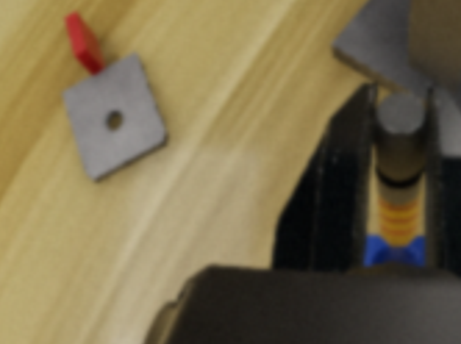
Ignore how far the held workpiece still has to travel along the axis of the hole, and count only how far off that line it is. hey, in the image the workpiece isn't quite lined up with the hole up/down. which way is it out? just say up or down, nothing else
up

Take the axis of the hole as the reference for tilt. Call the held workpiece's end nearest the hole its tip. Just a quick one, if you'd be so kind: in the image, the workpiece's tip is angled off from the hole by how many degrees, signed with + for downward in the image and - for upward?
+9°

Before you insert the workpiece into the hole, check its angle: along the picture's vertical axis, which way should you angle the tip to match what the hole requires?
Up

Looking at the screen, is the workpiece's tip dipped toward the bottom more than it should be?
Yes
